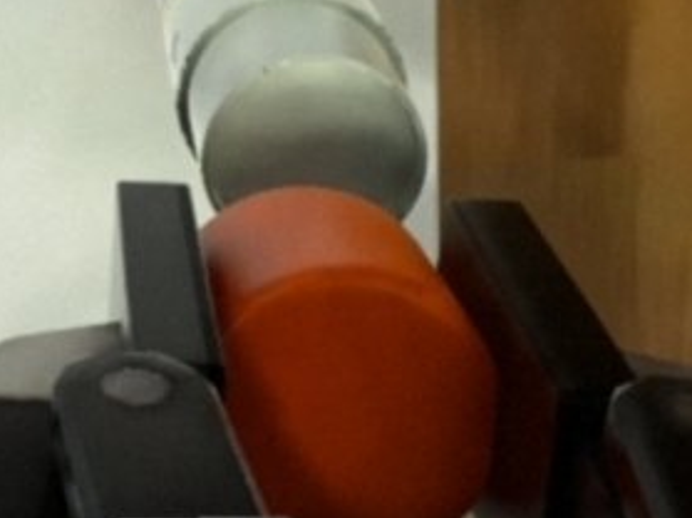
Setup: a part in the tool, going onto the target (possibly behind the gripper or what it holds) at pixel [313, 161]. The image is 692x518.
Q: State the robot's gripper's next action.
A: Swing the part's rear end 2.9° to the left and 6.4° away from the viewer, pivoting on its leading end. Shift the part 6 mm to the right and 8 mm toward the viewer. Then slide it straight on.
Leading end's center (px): x=300, y=320
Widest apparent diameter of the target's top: 228 px
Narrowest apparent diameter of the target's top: 204 px
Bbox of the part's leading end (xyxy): [160, 186, 442, 451]
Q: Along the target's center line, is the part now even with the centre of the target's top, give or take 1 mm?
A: No
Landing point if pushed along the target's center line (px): x=279, y=242
